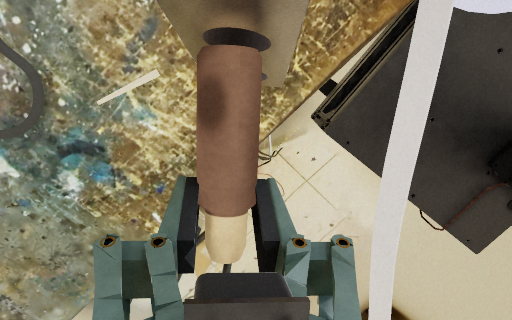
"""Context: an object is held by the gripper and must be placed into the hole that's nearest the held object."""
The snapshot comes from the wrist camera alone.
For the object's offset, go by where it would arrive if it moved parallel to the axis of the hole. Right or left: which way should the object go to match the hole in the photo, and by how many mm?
Right, 3 mm
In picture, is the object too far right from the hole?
No
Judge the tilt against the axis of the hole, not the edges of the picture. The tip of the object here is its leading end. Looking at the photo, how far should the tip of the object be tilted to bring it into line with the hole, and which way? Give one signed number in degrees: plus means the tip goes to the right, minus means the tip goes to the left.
4.2°
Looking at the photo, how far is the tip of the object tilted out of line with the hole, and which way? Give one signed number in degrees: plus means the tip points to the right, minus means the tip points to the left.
-4.2°
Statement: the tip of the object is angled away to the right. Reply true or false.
false
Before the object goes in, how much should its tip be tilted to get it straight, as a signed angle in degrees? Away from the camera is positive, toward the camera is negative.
+9.4°
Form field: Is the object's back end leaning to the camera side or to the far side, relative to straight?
The back end leans 9.4° to the far side.
